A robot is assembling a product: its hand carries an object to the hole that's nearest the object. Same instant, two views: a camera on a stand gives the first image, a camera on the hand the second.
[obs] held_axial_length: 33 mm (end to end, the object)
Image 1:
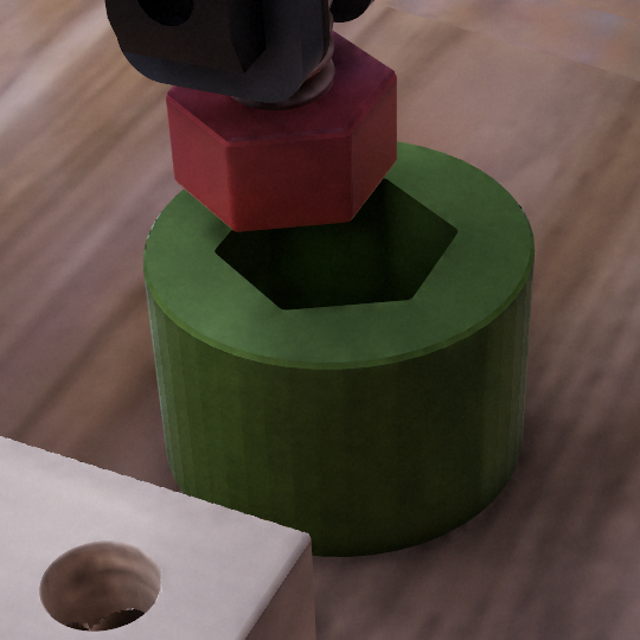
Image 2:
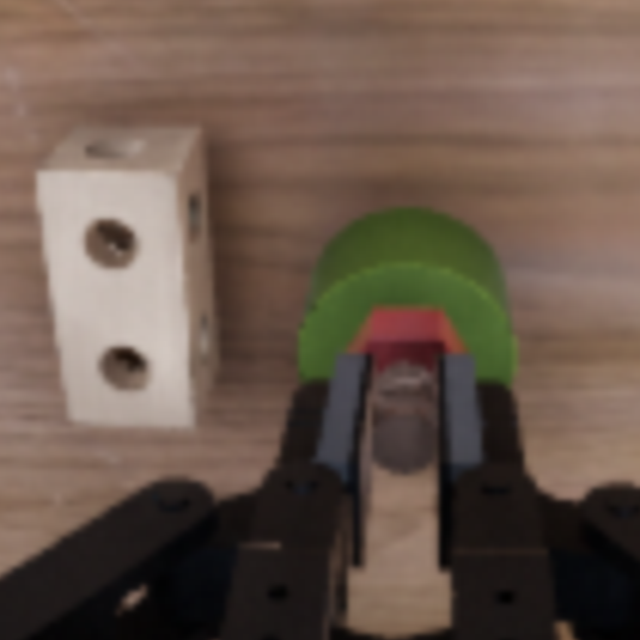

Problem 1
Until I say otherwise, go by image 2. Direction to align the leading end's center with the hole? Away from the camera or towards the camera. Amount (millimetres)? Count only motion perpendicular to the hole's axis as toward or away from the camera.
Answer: Away, 6 mm
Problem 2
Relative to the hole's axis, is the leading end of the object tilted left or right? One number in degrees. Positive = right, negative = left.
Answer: 1
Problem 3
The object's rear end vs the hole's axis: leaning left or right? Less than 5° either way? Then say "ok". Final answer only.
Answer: ok
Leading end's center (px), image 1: (285, 173)
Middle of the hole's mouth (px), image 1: (335, 241)
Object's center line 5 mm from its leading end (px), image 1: (283, 136)
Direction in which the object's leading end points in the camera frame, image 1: [0.10, 0.73, 0.68]
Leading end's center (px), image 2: (407, 356)
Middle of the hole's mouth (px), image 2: (406, 363)
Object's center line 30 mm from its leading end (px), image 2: (403, 442)
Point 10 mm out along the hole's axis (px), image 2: (406, 388)
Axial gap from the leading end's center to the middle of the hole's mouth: 8 mm
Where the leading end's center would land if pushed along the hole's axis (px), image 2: (407, 337)
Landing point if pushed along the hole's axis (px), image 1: (288, 228)
